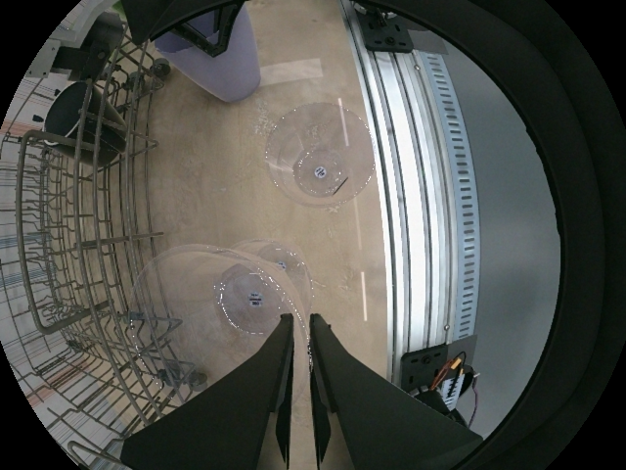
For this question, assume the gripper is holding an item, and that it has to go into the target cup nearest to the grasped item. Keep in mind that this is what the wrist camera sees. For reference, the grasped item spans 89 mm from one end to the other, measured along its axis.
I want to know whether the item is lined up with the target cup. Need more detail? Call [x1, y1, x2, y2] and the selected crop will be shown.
[120, 170, 380, 430]
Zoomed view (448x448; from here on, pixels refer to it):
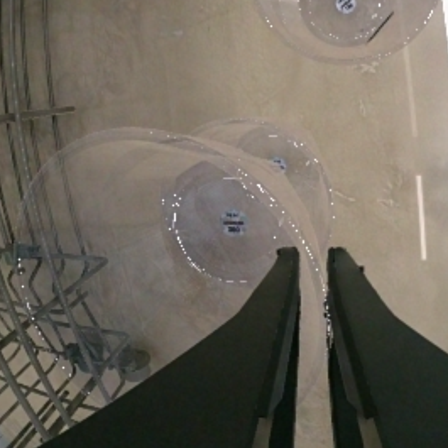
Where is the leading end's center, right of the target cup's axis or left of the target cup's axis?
left
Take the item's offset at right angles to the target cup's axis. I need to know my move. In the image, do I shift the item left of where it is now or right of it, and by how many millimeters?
Right of it, 1.6 mm
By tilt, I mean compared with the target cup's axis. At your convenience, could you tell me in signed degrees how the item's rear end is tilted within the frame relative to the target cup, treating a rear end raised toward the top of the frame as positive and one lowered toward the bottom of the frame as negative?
+7°
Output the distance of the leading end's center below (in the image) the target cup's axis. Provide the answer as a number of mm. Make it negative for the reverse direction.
3.0
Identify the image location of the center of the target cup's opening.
(241, 210)
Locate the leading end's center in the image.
(235, 221)
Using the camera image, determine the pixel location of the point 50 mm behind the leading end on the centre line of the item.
(198, 258)
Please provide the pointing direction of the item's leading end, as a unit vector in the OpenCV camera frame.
[-0.01, 0.03, 1.00]
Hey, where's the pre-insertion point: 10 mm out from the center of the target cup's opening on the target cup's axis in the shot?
(235, 217)
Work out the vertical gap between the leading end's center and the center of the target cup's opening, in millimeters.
6.2 mm
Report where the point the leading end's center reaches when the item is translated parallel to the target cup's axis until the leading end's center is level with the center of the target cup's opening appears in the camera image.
(238, 216)
